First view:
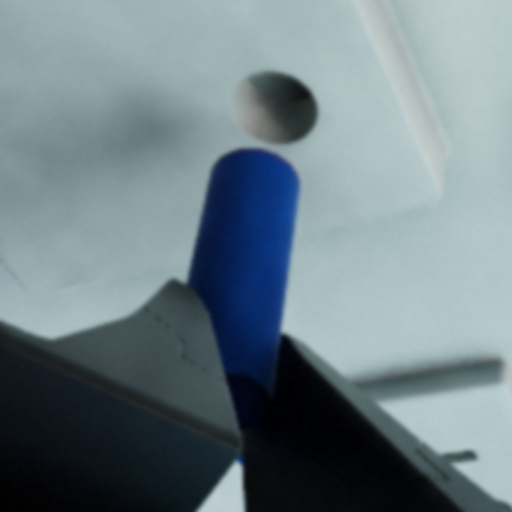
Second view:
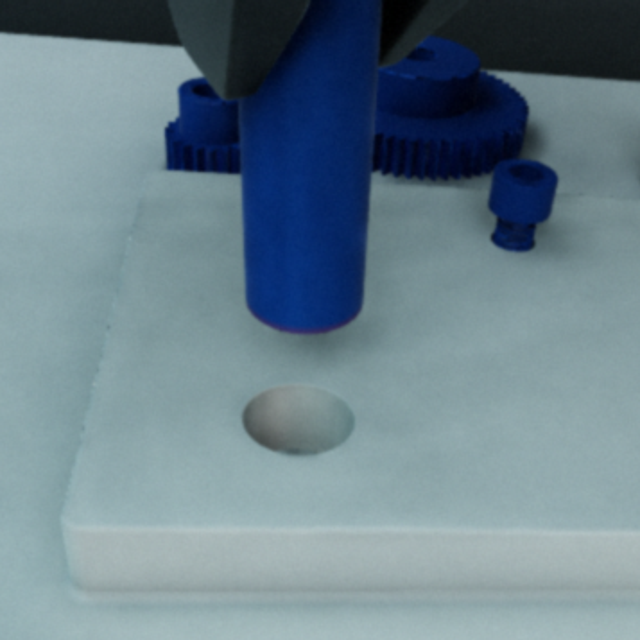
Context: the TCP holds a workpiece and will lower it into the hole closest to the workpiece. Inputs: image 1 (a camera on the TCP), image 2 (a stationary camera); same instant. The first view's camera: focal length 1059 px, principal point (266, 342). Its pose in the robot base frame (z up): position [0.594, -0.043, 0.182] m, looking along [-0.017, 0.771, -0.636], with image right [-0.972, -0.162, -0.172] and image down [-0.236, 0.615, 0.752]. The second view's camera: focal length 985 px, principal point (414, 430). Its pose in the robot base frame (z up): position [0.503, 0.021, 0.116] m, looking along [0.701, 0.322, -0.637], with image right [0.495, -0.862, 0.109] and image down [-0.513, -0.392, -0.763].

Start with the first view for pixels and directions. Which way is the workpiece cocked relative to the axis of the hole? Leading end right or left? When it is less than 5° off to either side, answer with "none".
none

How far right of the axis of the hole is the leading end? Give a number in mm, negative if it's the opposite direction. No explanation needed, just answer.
0

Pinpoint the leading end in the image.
(255, 181)

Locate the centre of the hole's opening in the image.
(273, 109)

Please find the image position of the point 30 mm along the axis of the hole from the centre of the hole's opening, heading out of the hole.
(244, 216)

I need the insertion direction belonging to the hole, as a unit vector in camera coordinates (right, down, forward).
[0.17, -0.75, 0.64]

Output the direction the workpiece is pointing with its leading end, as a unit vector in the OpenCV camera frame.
[0.11, -0.76, 0.64]

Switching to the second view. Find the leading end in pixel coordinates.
(304, 300)

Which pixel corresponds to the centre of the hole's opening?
(299, 417)

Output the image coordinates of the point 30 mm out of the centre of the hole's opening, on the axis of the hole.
(307, 243)

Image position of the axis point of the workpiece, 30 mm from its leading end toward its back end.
(307, 92)

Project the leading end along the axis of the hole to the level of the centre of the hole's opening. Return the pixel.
(299, 419)

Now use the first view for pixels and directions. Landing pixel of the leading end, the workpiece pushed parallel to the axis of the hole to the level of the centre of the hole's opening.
(275, 108)

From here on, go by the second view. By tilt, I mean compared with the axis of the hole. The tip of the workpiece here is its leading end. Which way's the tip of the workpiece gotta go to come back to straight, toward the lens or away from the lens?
Toward

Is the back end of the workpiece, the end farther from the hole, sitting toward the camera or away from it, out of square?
Toward the camera
